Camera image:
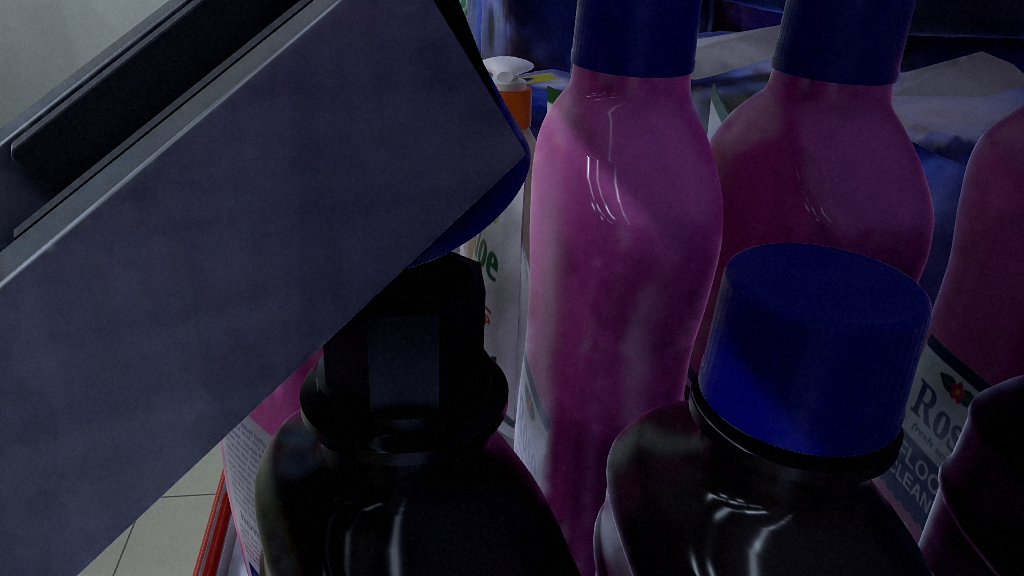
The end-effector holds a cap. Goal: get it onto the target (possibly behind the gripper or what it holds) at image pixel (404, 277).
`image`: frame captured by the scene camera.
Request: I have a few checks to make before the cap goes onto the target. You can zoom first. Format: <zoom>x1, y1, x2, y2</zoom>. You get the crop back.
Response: <zoom>180, 80, 610, 510</zoom>
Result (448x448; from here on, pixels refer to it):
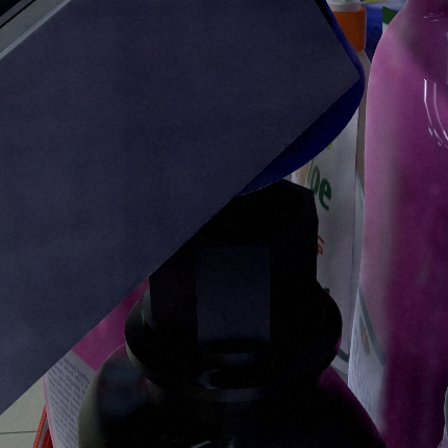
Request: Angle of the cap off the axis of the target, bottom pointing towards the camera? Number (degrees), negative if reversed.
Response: -13
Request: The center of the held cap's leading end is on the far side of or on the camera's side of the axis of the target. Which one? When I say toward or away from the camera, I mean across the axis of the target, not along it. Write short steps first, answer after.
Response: Bottom at (261, 118), target at (234, 205)
Gap along the axis ≈ 11.5 mm
Pushed straight on, it lands at (261, 200)
Its miss has a component of 5.1 px away from the camera
Scale that way ≈ 3.39 px/mm
Offset = 5.1 / 3.39 = 1.5 mm
Answer: Far side
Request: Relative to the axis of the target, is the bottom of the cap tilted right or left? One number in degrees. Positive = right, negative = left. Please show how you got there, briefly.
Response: Bottom at (261, 118)
10 mm back along its center line: (222, 54)
If it were straight, that would be at (261, 39)
The difference has a component of 39.7 px left
At about 8.48 px/mm, that's 39.7 / 8.48 = 4.7 mm
Its top leans asin(4.7 / 10) = 28° that way, so its bottom points right
Answer: 28
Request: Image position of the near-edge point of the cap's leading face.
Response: (276, 183)
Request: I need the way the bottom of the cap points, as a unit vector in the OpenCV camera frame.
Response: [0.40, 0.67, 0.63]
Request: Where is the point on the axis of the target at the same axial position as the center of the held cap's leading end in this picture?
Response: (232, 122)
